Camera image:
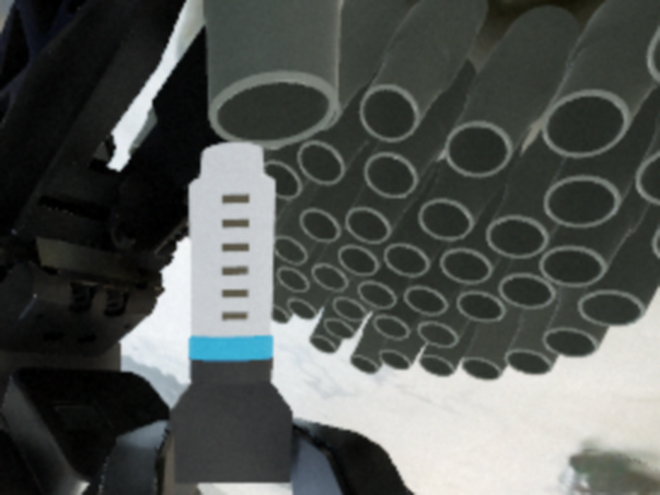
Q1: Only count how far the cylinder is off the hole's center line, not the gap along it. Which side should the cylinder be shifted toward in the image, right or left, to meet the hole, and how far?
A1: Right, 6.6 mm
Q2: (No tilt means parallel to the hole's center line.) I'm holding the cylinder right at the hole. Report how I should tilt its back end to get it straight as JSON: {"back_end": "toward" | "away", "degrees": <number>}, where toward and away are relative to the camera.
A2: {"back_end": "toward", "degrees": 11}
